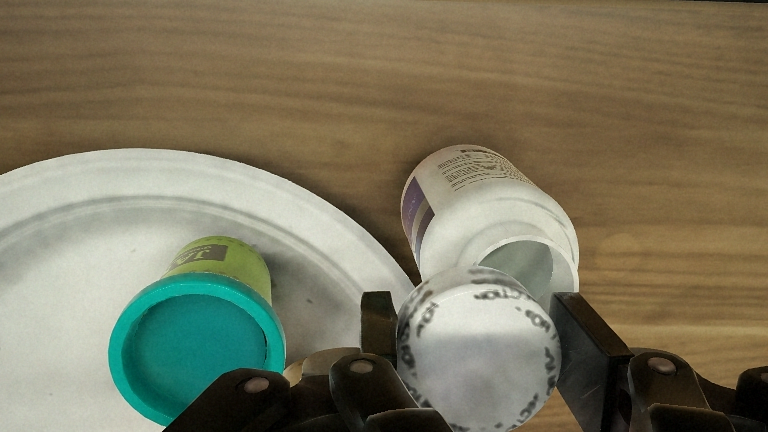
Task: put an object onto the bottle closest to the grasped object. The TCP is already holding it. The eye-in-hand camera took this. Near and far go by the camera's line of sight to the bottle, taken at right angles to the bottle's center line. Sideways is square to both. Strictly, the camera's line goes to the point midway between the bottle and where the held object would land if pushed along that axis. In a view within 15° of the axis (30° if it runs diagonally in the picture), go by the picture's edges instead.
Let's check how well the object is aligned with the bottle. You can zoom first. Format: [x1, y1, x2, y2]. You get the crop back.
[290, 72, 650, 432]
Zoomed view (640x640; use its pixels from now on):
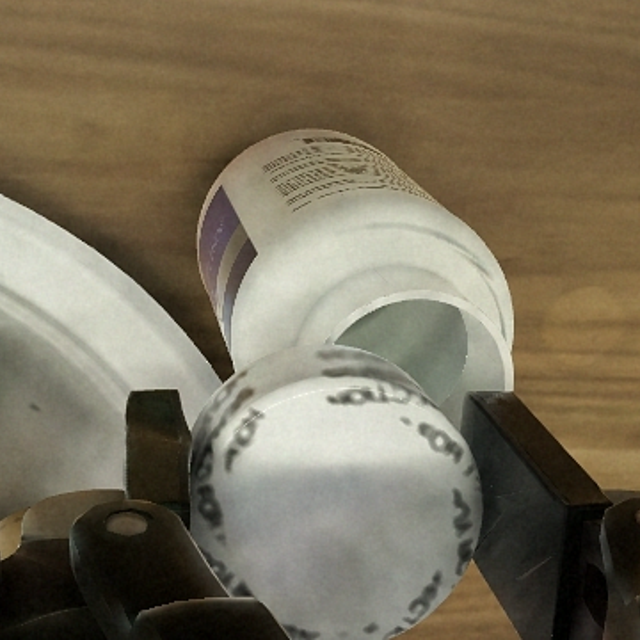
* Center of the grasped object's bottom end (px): (313, 467)
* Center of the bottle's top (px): (411, 391)
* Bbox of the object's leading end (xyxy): [183, 341, 442, 586]
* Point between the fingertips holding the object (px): (316, 447)
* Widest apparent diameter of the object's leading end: 264 px
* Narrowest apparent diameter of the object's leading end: 241 px
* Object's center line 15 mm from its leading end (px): (333, 511)
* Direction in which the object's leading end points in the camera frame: [-0.06, -0.22, 0.97]
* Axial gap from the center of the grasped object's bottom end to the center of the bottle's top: 3 mm
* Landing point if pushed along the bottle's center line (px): (309, 457)
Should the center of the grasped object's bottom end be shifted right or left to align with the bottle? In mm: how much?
Right, 18 mm
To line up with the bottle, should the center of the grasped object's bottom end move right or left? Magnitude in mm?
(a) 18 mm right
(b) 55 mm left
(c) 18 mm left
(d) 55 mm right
a
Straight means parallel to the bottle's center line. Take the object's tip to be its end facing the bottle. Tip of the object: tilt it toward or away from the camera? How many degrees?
Toward, 4.8°
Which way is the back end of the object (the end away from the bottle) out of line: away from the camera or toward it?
Toward it
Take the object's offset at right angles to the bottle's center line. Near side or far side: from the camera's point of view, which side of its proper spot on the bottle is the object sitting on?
Far side
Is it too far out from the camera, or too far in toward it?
Too far out from the camera, 2 mm.
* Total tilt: 4.9°
